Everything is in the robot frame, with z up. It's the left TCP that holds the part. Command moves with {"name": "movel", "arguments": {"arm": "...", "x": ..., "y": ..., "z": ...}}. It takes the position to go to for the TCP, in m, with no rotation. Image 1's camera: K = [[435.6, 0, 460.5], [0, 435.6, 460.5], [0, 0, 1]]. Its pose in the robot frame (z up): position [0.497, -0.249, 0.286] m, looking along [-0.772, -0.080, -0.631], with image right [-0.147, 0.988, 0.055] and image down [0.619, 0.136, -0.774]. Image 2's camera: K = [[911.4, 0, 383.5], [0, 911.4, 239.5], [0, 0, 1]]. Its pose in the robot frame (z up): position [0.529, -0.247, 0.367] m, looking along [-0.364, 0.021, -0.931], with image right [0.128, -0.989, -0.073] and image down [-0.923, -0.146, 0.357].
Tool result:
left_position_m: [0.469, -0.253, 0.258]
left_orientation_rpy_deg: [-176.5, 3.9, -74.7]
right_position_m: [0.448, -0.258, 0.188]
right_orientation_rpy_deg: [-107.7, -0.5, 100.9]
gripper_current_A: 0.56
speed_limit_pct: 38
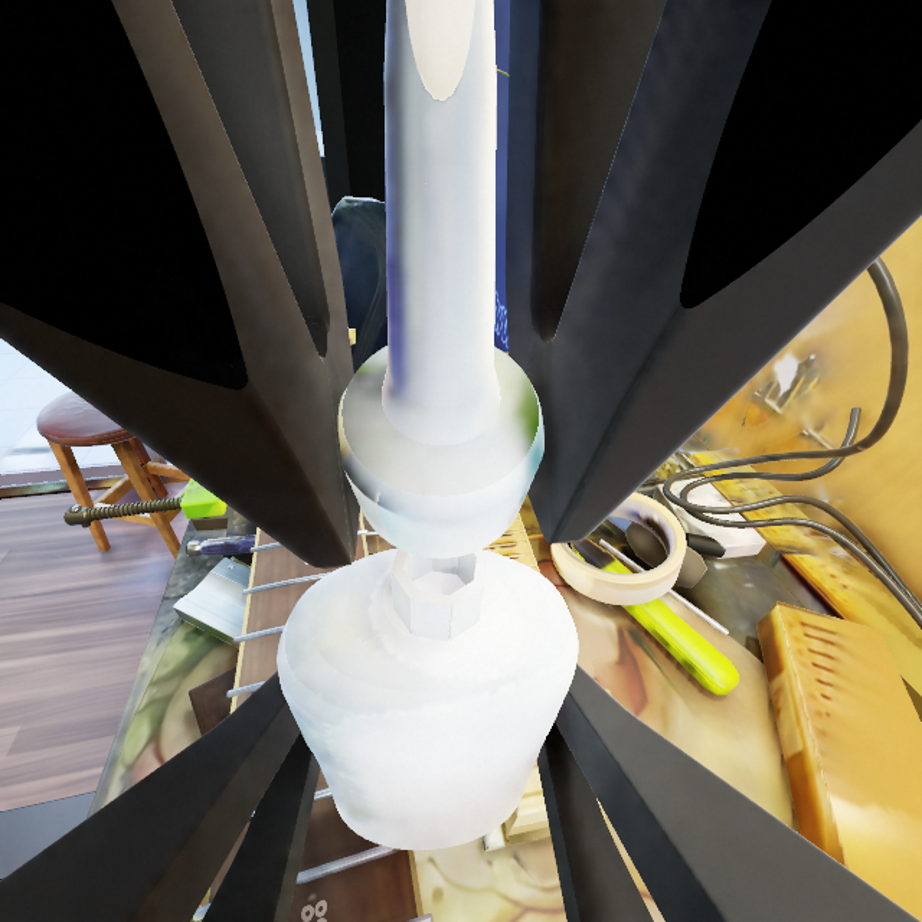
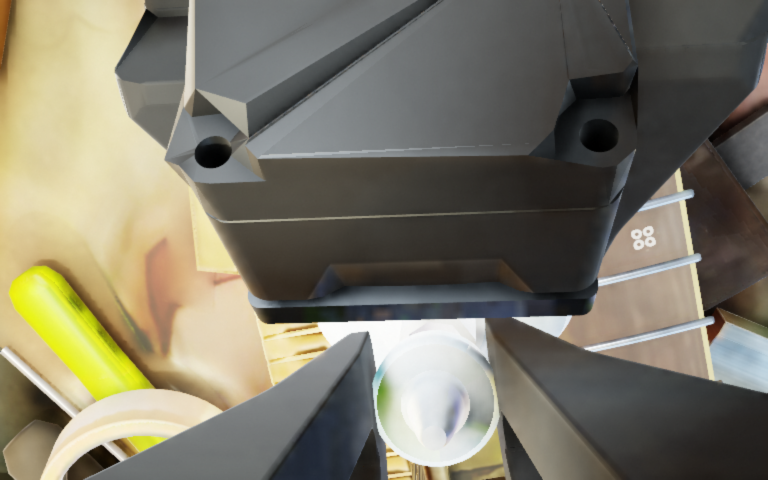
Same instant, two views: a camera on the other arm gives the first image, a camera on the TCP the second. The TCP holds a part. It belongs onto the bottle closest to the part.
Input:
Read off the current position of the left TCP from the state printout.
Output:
[0.469, -0.253, 0.258]
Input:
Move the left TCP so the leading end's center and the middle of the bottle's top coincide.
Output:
{"name": "movel", "arguments": {"arm": "left", "x": 0.467, "y": -0.253, "z": 0.241}}
